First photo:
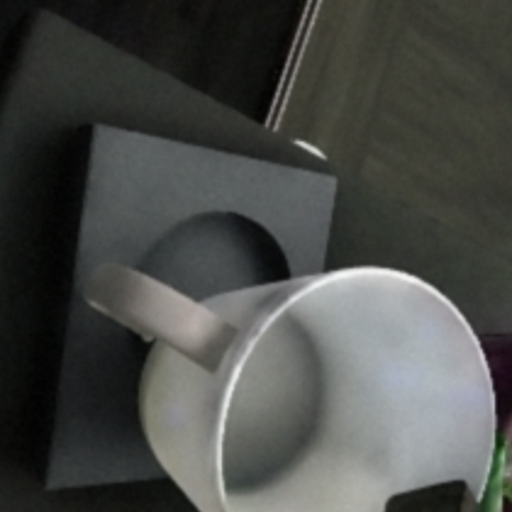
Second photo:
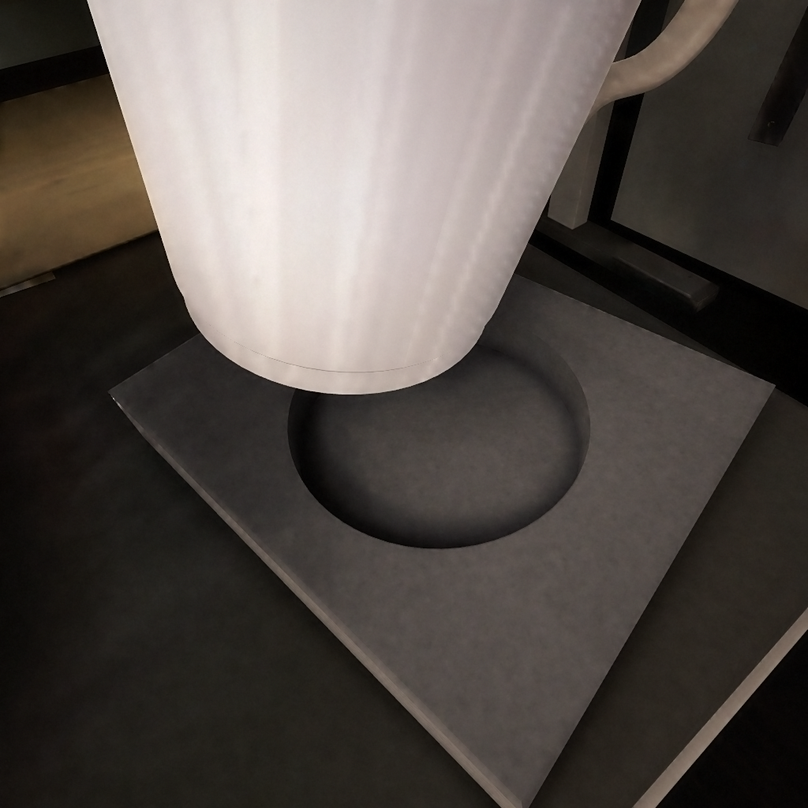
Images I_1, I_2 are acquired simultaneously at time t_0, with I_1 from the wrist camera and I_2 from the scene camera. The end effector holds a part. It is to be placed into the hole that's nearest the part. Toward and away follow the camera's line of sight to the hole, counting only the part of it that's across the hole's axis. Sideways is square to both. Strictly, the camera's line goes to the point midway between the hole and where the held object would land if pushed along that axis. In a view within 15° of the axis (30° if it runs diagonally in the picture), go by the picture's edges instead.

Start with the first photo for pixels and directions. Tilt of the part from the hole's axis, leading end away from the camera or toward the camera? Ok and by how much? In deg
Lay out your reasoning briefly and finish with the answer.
Leading end at [232, 389]
50 mm back along its center line: [303, 412]
If it were straight, that would be at [319, 444]
The difference has a component of 25.4 px toward the camera
At about 2.81 px/mm, that's 25.4 / 2.81 = 9.0 mm
Its back end leans asin(9.0 / 50) = 10° that way, so its leading end points away from the camera
Final answer: 10° away
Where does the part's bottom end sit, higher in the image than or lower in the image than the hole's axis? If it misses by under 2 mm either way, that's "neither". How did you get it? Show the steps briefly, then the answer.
Leading end at [232, 389], hole at [215, 303]
Gap along the axis ≈ 22.5 mm
Pushed straight in, it lands at [203, 371]
Its miss has a component of 65.7 px down in the image
Scale that way ≈ 2.77 px/mm
Offset = 65.7 / 2.77 = 23.7 mm
Final answer: Lower
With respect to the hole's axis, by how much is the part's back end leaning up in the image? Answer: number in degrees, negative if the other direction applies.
7
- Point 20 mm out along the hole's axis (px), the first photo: [241, 314]
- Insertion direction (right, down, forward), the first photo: [-0.55, -0.14, 0.82]
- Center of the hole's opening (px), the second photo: [434, 404]
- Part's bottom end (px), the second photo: [342, 277]
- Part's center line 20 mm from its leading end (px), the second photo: [347, 188]
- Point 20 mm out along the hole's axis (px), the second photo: [432, 338]
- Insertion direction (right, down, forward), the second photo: [0.07, 0.64, 0.77]
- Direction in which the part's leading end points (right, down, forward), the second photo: [-0.15, 0.61, 0.78]
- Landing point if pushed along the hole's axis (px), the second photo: [357, 353]
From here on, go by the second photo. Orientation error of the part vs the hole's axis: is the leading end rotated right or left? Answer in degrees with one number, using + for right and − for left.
-12
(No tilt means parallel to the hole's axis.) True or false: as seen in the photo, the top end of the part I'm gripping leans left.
False
